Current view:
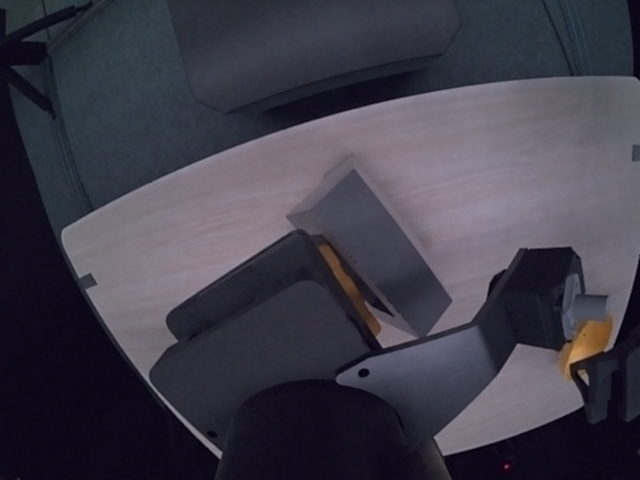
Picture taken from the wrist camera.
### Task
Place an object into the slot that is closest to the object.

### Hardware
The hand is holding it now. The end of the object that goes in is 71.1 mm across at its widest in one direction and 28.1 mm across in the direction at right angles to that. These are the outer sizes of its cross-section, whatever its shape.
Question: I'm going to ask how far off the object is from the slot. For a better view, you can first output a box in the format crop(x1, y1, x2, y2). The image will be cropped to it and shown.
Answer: crop(270, 160, 450, 340)
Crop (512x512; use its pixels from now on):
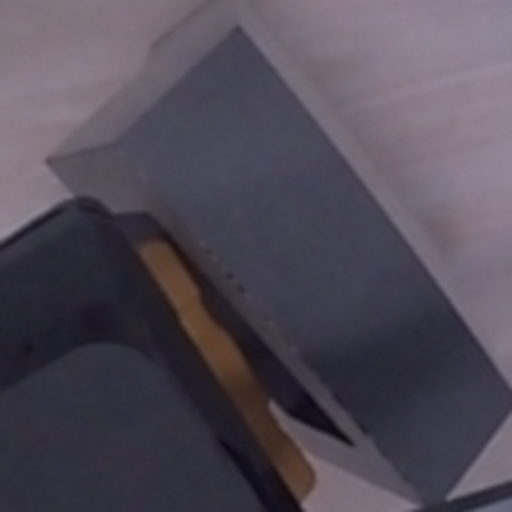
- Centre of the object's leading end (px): x=215, y=364
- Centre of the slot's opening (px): x=230, y=331
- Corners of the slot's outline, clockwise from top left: x=101, y=212, x=150, y=211, x=360, y=450, x=289, y=419
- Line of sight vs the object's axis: 64 deg
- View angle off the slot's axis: 77 deg
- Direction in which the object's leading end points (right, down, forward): [0.68, -0.55, 0.48]
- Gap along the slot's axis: 8.8 mm
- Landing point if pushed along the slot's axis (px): x=240, y=337
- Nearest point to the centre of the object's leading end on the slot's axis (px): x=205, y=358
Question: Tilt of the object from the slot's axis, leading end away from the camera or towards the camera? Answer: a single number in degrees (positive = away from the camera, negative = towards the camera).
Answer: 16
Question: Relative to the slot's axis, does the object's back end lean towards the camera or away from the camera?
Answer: Towards
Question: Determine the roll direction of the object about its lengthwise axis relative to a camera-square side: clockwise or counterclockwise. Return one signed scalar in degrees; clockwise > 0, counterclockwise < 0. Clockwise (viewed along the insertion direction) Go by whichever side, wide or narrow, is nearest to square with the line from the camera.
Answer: 24
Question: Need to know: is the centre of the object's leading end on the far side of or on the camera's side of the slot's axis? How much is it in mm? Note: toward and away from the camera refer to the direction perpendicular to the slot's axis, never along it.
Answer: Can't tell exactly from this view: probably between 13.0 mm to the camera's side and 0.0 mm. I'd look again from closer, or from another side.
